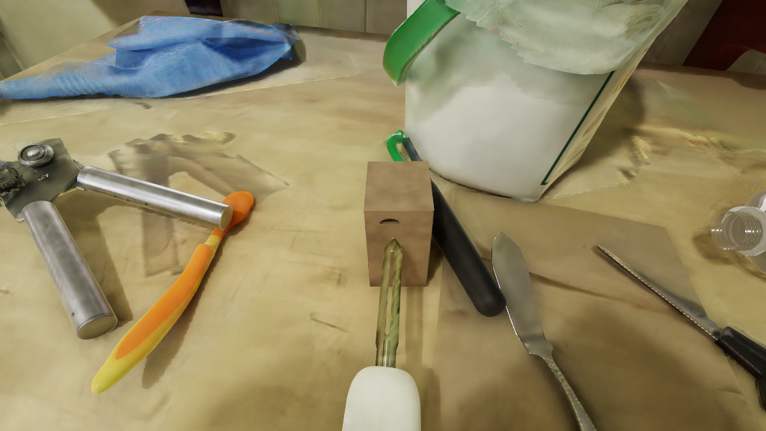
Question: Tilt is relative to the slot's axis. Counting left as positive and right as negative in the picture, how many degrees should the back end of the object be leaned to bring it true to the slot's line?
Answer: -3°

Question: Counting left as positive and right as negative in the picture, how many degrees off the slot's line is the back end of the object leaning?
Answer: 3°

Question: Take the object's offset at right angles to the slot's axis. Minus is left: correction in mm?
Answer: -2 mm

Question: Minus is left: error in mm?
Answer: 2 mm

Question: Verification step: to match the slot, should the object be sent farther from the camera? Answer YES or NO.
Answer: NO

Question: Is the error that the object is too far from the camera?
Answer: Yes

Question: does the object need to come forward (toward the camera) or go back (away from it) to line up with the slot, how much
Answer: forward, 4 mm

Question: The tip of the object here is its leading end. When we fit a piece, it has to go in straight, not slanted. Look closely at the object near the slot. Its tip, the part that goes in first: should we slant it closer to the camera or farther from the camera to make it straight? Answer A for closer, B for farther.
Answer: B

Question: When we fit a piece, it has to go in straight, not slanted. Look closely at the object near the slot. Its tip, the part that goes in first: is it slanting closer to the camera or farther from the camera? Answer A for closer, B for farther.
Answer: A
